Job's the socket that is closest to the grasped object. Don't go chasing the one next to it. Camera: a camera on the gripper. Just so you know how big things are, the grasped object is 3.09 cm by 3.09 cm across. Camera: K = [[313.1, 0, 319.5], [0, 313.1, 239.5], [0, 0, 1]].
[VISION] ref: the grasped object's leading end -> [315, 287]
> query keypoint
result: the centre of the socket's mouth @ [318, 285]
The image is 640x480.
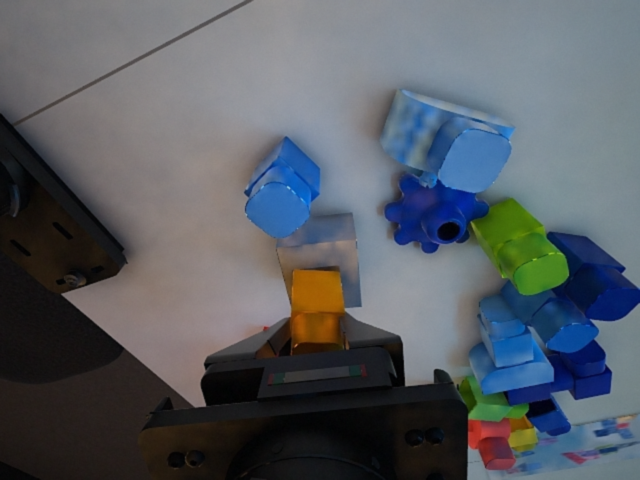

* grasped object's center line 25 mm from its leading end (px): [315, 314]
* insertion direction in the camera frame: [0.01, -0.56, 0.83]
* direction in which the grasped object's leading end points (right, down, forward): [-0.03, -0.54, 0.84]
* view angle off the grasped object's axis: 41 degrees
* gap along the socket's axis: 2 mm
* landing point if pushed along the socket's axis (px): [315, 285]
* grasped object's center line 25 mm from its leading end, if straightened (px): [314, 315]

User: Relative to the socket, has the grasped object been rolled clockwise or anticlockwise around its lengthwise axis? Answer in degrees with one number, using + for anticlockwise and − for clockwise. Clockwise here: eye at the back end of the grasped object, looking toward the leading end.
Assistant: -13

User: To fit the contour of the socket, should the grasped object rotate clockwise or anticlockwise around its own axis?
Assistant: anticlockwise

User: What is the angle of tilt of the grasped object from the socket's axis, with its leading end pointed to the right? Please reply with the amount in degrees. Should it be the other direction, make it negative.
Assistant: -2

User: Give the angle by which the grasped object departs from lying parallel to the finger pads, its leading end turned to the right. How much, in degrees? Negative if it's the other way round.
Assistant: 0

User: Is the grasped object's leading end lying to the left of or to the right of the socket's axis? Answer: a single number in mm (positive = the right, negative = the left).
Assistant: -2

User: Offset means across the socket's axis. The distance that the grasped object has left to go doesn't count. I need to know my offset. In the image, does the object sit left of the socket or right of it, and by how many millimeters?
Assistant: Left of it, 2 mm

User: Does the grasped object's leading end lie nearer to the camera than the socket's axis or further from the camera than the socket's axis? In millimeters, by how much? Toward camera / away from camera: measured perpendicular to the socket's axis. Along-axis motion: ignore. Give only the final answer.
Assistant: 0 mm

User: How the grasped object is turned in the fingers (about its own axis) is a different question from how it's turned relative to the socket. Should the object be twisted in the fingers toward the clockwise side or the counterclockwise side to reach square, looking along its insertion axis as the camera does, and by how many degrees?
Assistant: the counterclockwise side, 12 degrees

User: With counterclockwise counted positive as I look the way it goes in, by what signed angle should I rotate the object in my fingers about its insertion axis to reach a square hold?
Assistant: 12°
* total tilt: 3 degrees
